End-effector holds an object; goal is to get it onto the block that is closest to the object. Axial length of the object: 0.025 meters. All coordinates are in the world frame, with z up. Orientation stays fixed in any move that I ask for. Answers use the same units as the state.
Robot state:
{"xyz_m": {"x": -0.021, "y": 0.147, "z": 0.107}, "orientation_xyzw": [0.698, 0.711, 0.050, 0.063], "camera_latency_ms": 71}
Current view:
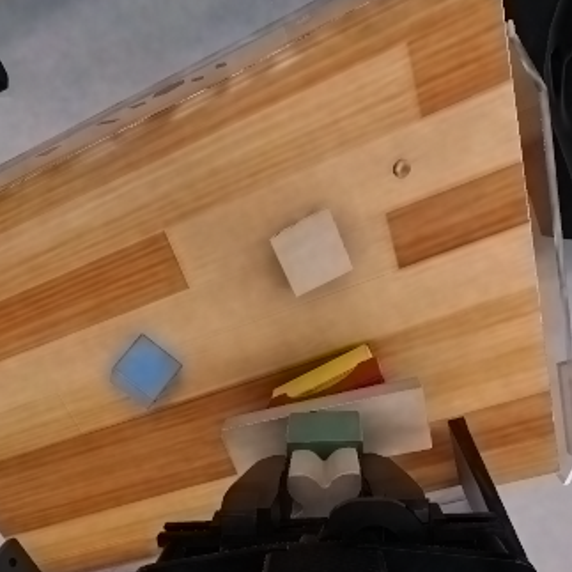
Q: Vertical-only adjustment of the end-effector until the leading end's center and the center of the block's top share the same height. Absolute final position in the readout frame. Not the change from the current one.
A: {"x": -0.021, "y": 0.147, "z": 0.105}
